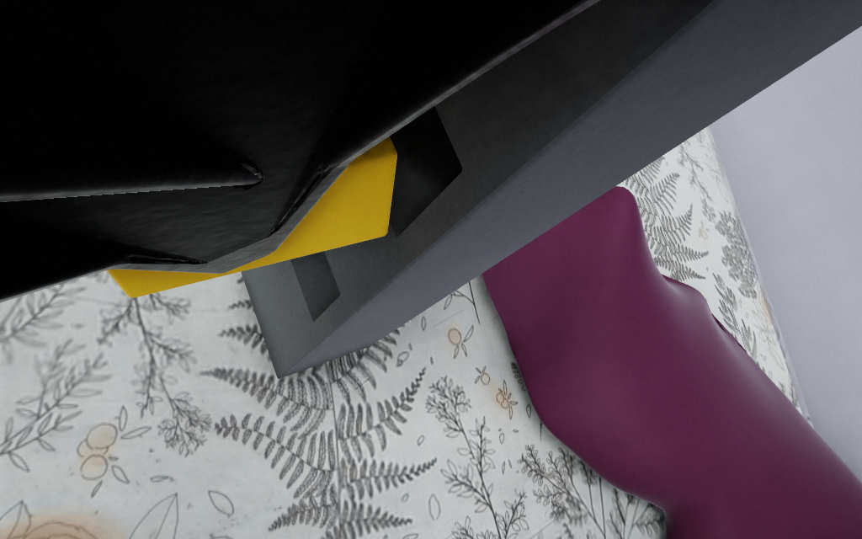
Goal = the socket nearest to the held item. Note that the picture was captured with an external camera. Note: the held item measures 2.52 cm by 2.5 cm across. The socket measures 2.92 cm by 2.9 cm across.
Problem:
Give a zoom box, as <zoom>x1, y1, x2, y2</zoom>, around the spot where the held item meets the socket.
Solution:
<zoom>250, 0, 620, 370</zoom>
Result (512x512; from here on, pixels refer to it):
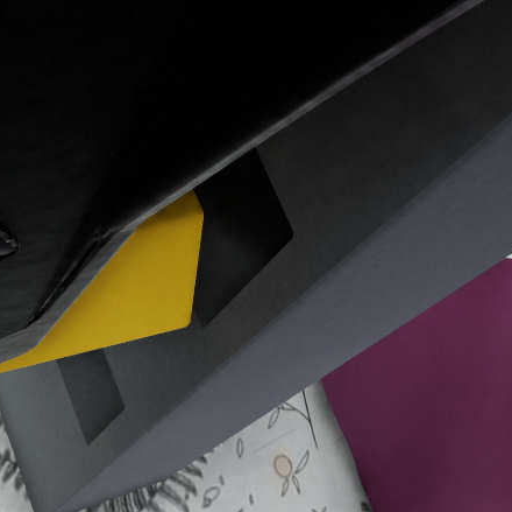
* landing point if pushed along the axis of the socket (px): (205, 204)
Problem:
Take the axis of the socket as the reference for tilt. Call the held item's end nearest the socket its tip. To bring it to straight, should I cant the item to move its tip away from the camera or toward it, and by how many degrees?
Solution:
Tip away from the camera, 16°
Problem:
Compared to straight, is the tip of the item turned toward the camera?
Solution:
Yes
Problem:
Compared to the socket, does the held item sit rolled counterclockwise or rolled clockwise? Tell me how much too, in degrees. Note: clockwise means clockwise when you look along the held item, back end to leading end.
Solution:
counterclockwise, 13°
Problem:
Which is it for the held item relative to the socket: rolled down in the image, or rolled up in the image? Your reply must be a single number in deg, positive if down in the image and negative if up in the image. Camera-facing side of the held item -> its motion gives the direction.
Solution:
-13
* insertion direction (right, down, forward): [0.80, -0.23, 0.55]
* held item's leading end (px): (169, 208)
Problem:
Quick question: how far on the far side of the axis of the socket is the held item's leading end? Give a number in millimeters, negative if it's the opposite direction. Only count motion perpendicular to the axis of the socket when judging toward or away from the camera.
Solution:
0.3
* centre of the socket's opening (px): (206, 201)
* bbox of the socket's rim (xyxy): [139, 47, 295, 329]
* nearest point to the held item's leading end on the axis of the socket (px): (170, 205)
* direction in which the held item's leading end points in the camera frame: [0.92, -0.25, 0.30]
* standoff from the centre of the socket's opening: 6.2 mm
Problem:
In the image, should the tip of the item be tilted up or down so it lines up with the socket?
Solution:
down
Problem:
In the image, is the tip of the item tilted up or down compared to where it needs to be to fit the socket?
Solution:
up
